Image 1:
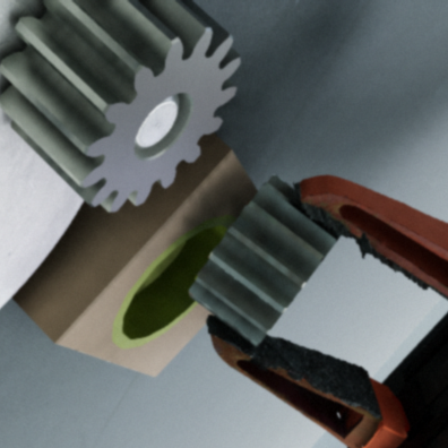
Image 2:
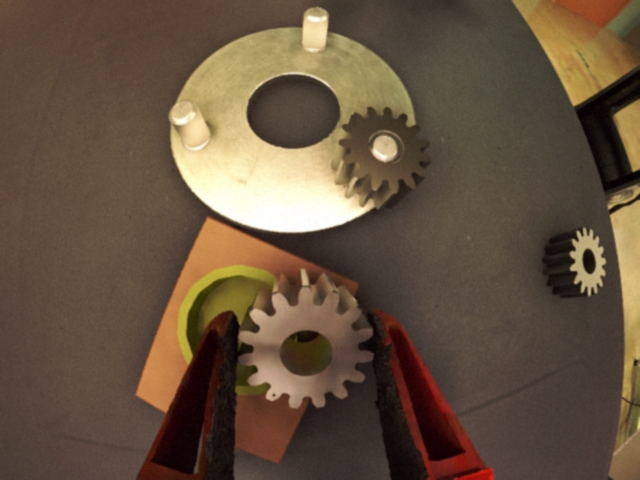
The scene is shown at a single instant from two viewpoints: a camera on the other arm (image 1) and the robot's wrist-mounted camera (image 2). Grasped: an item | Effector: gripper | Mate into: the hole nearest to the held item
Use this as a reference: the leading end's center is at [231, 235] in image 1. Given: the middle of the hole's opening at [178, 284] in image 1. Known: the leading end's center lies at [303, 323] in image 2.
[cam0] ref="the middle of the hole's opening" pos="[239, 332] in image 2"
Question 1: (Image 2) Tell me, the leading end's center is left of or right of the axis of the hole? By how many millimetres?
right, 25.2 mm

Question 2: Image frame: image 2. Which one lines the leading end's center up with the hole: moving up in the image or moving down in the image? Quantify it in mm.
down, 4.4 mm

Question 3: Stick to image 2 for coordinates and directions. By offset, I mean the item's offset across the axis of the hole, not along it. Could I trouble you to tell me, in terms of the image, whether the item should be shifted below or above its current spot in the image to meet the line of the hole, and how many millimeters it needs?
Below, 4.4 mm

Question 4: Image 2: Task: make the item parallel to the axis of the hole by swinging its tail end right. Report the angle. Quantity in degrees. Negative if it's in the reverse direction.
-1

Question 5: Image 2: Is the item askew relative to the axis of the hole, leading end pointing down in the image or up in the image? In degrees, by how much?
up, 16°
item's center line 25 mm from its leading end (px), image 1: [300, 288]
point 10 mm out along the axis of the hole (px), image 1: [200, 306]
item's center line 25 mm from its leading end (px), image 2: [306, 353]
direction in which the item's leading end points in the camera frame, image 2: [-0.09, -0.10, 0.99]
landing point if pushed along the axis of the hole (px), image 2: [302, 322]
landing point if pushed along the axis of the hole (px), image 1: [215, 220]

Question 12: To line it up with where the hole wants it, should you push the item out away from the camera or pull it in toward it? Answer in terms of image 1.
Push out

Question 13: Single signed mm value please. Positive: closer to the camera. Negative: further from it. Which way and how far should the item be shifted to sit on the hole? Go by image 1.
-14.2
